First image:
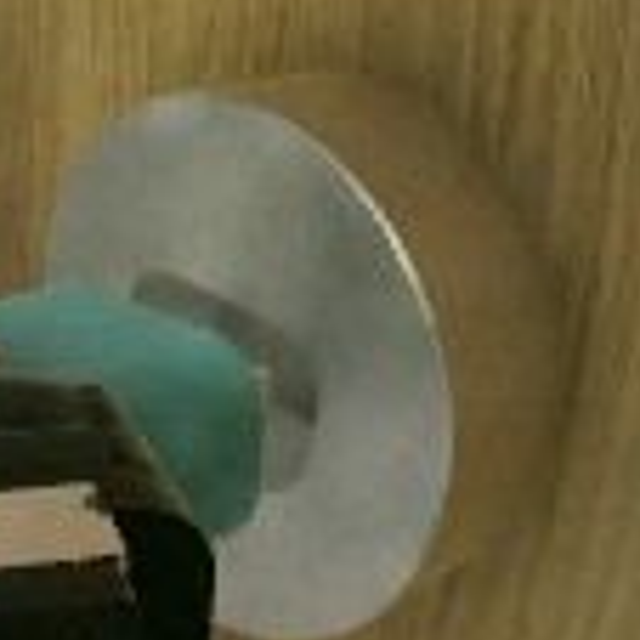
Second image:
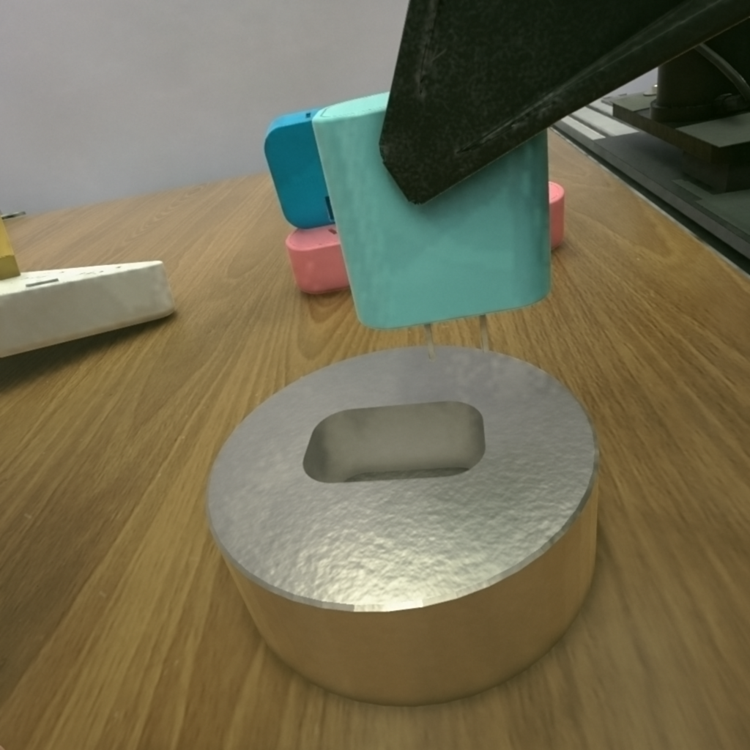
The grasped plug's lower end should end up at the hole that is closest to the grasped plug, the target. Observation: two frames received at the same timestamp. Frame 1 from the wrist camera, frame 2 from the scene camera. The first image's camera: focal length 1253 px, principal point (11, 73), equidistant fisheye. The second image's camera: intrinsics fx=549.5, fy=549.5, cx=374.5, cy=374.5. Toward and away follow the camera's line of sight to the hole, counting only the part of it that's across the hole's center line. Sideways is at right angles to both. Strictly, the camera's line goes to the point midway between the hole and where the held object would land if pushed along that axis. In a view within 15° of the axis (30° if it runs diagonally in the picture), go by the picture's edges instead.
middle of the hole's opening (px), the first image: (213, 379)
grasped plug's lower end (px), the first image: (235, 371)
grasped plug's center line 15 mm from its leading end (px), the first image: (155, 400)
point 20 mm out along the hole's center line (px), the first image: (118, 413)
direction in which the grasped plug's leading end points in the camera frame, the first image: [0.82, -0.11, 0.56]
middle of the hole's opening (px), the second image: (393, 439)
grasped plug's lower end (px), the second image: (458, 353)
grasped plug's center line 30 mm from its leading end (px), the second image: (442, 234)
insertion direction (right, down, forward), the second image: [0.18, 0.84, 0.51]
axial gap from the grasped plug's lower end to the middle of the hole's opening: 15 mm
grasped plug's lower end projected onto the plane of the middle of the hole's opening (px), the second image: (464, 401)
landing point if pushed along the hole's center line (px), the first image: (303, 345)
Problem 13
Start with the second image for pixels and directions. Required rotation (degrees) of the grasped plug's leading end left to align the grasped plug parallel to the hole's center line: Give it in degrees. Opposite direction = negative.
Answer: +1
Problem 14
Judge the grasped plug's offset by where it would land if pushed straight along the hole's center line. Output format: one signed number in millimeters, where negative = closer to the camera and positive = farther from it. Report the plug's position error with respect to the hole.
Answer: 11
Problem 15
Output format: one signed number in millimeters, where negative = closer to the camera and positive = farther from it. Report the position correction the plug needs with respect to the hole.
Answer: -11
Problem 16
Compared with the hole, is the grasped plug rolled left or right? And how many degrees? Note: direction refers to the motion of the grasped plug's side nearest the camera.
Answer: right, 6°
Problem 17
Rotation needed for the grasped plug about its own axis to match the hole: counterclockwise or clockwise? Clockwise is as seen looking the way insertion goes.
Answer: clockwise
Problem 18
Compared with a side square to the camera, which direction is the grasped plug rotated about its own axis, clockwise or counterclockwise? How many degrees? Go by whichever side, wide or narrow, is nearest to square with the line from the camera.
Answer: counterclockwise, 3°
